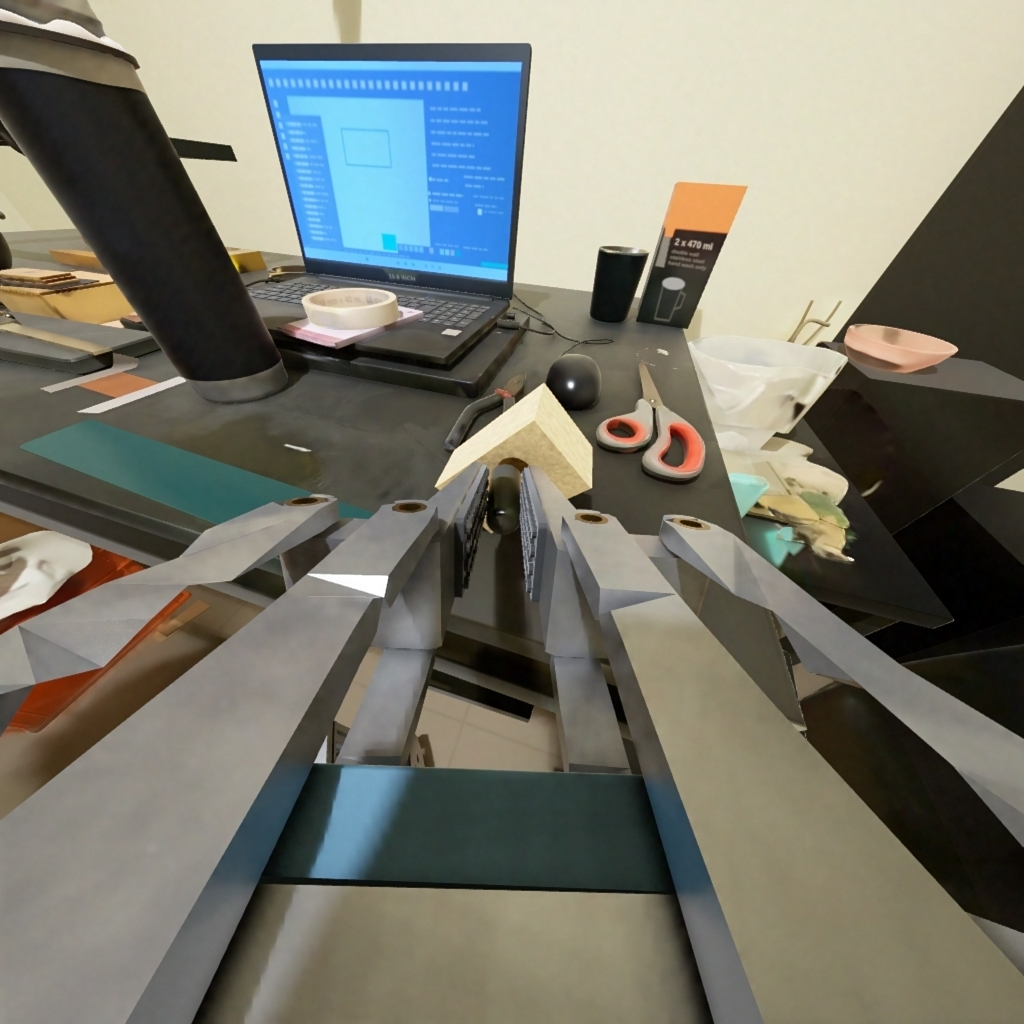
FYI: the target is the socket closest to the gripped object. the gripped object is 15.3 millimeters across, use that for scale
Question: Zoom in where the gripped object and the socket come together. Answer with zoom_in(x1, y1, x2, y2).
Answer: zoom_in(440, 420, 570, 550)
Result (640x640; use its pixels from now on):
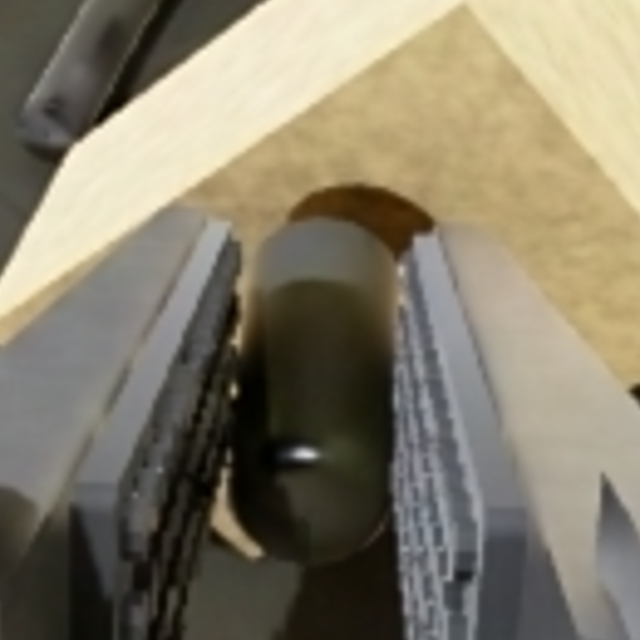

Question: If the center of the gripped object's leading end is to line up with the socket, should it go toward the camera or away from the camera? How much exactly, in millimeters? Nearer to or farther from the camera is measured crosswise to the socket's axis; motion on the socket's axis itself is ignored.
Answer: 0.0 mm

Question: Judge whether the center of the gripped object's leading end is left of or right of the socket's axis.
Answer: Left

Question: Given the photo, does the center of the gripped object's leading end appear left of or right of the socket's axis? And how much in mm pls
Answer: 3.2 mm left

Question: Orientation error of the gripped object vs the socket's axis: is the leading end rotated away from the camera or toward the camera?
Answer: Away

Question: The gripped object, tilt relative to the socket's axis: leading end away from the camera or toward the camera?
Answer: Away

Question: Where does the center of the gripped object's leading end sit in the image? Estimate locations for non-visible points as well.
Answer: (323, 283)

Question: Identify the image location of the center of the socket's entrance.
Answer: (364, 257)

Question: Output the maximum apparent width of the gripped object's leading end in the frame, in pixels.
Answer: 155

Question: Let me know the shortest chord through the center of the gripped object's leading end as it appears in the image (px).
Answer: 126

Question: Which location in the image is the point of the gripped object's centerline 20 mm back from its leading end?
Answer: (314, 414)

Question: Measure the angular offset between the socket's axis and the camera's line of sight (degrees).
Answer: 39.9

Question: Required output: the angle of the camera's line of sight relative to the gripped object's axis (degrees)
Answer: 35.5

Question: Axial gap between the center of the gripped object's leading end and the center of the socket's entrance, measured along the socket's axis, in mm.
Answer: 5.8 mm

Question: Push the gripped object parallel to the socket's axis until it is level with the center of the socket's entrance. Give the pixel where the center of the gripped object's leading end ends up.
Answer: (334, 247)

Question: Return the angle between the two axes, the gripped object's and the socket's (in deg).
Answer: 10.1

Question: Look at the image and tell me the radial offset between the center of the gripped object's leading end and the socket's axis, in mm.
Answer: 3.2
